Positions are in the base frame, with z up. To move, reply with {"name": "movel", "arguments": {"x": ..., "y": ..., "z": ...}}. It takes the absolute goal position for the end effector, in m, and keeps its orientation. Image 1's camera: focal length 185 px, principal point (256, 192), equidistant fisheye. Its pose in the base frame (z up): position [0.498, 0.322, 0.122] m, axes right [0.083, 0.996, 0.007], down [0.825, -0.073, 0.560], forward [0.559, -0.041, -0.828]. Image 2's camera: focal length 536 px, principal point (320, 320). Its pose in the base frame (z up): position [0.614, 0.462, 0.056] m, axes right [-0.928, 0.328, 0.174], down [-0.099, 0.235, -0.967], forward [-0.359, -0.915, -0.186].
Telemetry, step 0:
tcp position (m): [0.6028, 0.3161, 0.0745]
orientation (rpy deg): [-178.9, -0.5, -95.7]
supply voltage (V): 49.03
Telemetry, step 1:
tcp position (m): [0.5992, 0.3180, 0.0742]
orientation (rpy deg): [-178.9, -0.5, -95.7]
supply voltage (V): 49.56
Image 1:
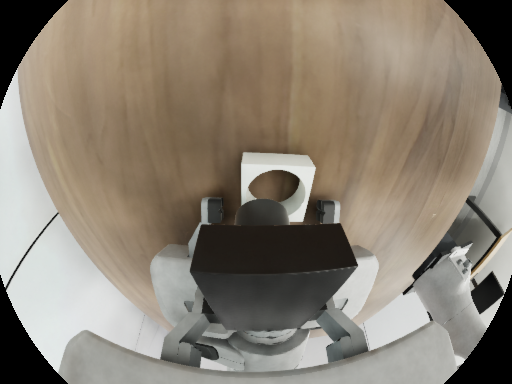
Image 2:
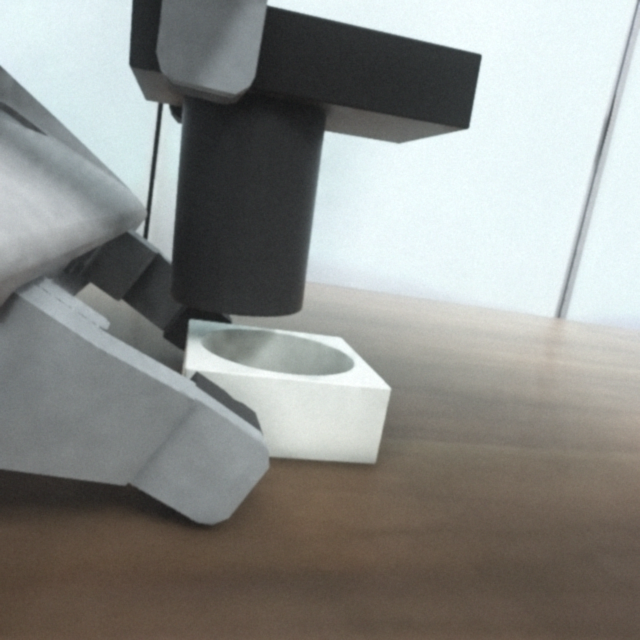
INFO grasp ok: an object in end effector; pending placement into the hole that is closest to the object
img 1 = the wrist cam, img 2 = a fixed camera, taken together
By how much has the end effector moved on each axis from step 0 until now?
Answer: [-0.0036, 0.0019, -0.0003]
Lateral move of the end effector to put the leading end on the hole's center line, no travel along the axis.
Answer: {"name": "movel", "arguments": {"x": 0.5885, "y": 0.3288, "z": 0.0742}}
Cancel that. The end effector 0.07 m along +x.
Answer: {"name": "movel", "arguments": {"x": 0.6692, "y": 0.3180, "z": 0.0742}}
